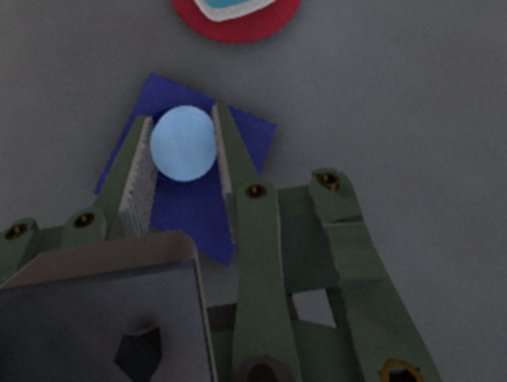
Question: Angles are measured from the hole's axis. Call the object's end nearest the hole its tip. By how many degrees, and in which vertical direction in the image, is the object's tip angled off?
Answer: 15° up
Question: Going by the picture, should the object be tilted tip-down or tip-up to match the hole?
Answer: tip-down
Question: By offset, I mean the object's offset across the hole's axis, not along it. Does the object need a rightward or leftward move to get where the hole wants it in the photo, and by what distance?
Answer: Leftward, 6.4 mm
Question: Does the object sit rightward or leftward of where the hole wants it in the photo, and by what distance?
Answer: Rightward, 6.4 mm
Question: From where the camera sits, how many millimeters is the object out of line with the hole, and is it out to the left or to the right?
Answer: 6.4 mm, to the right
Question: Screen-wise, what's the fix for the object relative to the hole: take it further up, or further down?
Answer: Take it further down on the screen.
